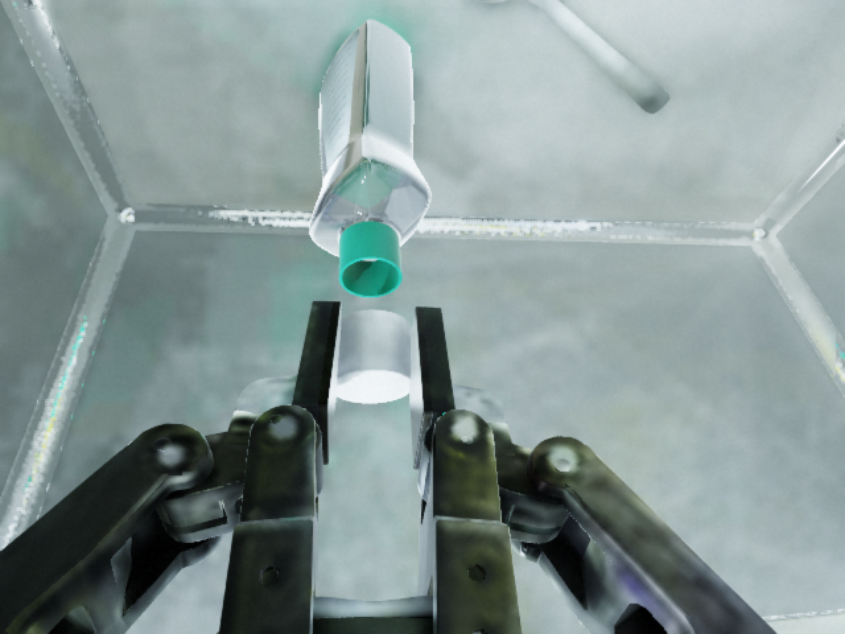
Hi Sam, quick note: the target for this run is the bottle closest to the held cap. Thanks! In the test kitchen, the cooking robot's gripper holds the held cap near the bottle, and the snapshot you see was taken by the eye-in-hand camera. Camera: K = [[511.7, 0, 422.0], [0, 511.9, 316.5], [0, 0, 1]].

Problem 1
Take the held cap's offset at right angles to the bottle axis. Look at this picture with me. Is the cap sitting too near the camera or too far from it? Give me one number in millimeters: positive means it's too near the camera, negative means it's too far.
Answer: +2.9 mm
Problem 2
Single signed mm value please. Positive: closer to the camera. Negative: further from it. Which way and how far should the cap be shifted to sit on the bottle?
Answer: -2.9
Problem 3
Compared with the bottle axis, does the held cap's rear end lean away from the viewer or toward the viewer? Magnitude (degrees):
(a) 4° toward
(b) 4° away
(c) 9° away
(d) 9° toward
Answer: b
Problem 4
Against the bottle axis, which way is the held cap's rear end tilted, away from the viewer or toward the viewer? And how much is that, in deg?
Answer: Away, 4°
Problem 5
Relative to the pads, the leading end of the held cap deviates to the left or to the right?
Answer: Left
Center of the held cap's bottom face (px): (371, 330)
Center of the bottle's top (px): (370, 278)
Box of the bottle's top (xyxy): [339, 257, 402, 297]
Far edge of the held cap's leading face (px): (372, 349)
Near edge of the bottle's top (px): (370, 256)
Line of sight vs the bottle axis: 50°
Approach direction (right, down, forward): [-0.09, -0.81, 0.57]
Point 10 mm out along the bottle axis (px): (371, 303)
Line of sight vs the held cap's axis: 60°
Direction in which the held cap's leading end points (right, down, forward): [-0.06, -0.86, 0.51]
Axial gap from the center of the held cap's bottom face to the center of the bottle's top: 22.0 mm
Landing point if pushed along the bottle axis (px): (369, 272)
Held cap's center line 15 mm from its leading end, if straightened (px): (373, 376)
